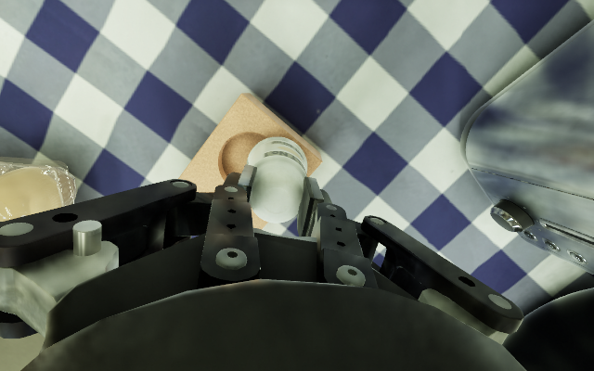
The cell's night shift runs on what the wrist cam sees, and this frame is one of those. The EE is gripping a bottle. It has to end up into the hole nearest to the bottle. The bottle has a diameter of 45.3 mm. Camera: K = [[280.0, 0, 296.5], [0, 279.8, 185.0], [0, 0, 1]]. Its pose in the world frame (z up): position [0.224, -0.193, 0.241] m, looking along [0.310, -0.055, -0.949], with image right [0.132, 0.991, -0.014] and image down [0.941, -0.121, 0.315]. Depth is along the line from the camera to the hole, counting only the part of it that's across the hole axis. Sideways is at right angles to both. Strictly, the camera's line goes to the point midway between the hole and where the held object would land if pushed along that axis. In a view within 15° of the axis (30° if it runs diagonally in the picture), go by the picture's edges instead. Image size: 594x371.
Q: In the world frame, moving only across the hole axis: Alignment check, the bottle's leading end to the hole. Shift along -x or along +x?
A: -x

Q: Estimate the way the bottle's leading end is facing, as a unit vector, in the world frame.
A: [0.00, -0.08, -1.00]

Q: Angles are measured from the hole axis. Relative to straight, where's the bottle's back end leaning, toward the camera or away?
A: It's leaning toward the camera.

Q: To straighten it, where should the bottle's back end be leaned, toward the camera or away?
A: It should be leaned away from the camera.

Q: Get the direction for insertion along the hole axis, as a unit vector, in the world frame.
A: [0.00, 0.00, -1.00]

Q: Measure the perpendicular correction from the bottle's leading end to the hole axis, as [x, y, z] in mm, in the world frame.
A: [-3.4, -20.1, 0.0]

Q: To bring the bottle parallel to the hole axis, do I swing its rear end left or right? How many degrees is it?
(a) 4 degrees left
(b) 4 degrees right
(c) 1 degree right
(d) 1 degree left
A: a

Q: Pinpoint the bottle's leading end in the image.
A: x=277, y=166

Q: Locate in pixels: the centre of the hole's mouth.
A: x=250, y=164

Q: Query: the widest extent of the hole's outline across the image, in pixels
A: 66

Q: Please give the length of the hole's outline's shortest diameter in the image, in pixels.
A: 62

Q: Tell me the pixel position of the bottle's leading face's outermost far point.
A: x=264, y=192

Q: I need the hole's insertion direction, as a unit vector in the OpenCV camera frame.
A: [0.01, -0.31, 0.95]

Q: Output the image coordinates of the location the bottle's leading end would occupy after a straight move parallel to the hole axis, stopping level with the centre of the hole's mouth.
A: x=277, y=165
